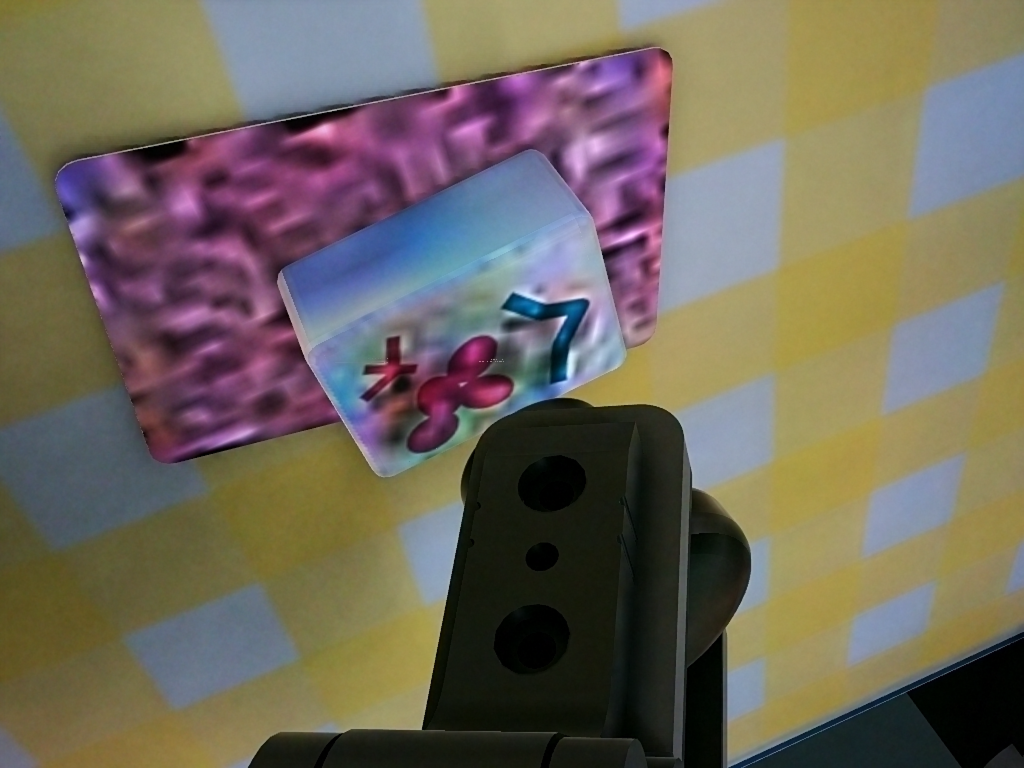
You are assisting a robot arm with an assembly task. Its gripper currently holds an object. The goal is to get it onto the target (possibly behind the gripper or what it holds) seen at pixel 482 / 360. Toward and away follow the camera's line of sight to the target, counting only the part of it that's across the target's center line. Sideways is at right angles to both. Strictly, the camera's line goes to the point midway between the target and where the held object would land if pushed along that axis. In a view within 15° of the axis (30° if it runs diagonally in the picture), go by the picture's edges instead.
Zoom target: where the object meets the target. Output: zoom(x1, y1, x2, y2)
zoom(180, 60, 730, 610)
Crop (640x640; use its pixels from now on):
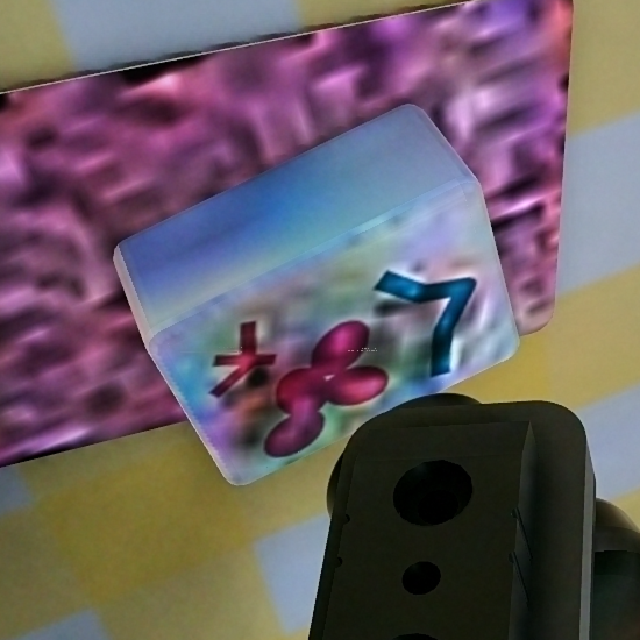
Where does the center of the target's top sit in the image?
[351, 349]
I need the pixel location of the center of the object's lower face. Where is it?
[411, 466]
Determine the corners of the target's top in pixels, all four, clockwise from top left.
[142, 343], [481, 180], [529, 353], [236, 498]
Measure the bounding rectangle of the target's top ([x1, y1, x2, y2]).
[142, 180, 529, 498]
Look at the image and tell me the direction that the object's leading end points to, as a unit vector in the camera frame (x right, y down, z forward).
[-0.43, -0.60, 0.68]
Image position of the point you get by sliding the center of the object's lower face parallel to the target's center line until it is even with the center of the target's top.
[346, 348]
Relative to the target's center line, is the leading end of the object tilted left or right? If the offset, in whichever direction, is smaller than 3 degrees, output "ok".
left
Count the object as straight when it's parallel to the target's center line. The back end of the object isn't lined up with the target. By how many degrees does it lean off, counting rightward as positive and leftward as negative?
+4.2°
